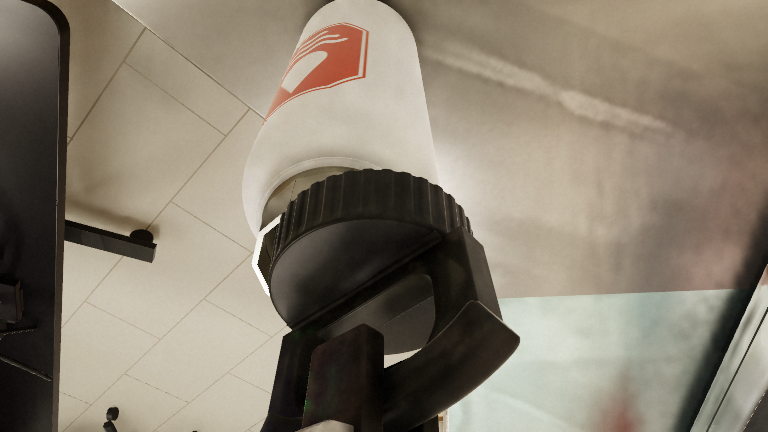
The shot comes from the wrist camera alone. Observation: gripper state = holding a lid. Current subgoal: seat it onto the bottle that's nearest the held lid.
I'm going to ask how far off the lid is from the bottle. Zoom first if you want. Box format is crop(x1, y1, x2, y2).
crop(180, 20, 570, 410)
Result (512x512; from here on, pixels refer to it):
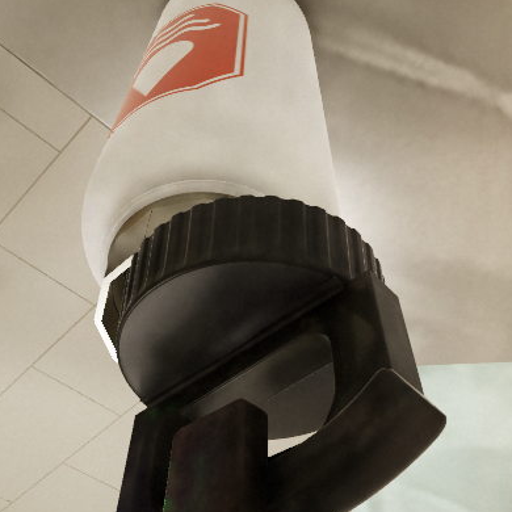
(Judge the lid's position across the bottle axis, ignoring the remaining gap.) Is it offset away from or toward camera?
Toward
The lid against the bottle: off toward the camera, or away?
toward the camera
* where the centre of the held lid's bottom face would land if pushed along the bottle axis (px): [256, 282]
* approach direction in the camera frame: [0.00, -0.60, 0.80]
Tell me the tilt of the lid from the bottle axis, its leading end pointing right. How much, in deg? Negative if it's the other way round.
-1
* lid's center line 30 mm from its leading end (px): [255, 388]
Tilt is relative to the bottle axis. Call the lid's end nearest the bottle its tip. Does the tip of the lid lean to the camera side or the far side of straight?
It leans to the camera side, by 4°.
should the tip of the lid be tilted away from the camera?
yes
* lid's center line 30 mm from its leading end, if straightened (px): [254, 382]
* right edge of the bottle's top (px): [308, 331]
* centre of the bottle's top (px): [202, 324]
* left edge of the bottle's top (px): [93, 317]
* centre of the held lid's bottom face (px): [256, 298]
